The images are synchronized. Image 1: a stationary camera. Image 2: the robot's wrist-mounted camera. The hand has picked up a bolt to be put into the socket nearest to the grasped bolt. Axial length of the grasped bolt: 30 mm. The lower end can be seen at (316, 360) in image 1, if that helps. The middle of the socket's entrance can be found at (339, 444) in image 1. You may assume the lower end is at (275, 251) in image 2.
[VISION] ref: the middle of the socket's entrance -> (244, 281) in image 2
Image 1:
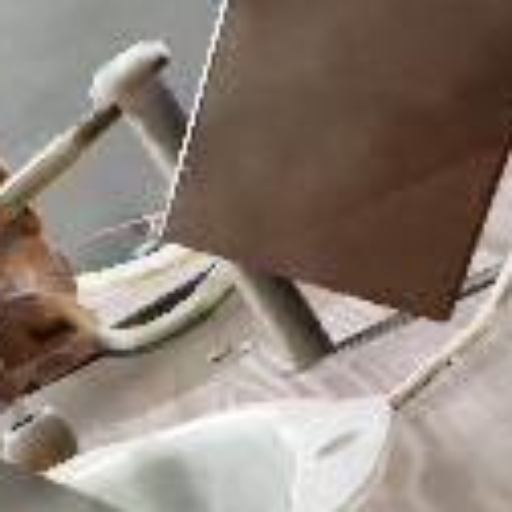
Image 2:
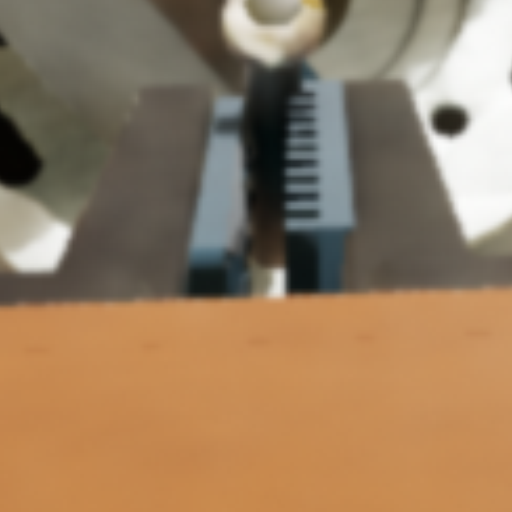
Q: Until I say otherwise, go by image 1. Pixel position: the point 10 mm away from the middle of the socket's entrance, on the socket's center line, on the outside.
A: (281, 344)
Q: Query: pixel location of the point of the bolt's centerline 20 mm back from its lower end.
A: (187, 162)
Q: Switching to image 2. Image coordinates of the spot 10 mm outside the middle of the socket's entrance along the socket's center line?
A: (241, 214)
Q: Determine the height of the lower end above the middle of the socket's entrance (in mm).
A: 7
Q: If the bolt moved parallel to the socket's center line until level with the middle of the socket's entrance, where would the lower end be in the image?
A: (276, 296)
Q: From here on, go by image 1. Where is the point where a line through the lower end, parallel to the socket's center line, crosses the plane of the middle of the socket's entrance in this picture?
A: (355, 427)
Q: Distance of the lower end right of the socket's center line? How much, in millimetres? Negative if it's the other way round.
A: 2
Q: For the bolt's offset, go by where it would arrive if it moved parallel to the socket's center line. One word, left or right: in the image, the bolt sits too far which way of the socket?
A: right
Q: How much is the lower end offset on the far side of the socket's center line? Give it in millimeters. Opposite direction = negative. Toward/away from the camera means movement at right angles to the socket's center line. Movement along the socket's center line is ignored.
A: 2
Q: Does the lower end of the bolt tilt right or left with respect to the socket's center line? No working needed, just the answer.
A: right
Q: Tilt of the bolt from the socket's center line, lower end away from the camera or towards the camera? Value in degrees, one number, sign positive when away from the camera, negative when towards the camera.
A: -0.8
